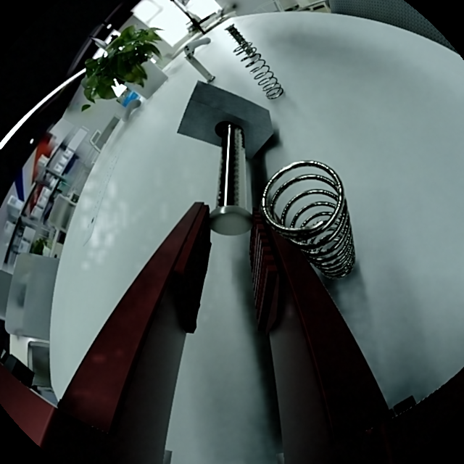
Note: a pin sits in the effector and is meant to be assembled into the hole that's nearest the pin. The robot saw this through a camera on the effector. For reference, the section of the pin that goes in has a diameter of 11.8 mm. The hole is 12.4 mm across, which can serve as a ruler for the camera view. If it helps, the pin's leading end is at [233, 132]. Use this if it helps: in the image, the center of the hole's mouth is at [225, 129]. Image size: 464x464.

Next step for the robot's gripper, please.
Swing the pin's rear end 5° further from the camera, pivoting on its leading end. Shift the pin 4.2 mm to the left. Then push it straight in.
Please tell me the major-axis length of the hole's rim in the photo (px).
22
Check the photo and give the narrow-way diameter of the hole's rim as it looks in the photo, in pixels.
17
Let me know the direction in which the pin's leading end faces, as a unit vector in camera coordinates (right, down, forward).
[0.02, -0.88, 0.48]
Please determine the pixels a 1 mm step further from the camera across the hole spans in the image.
1.4
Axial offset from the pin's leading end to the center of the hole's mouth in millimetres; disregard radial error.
2.5 mm
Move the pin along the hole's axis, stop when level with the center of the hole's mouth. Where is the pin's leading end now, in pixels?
[233, 130]
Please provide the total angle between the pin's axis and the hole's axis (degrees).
5
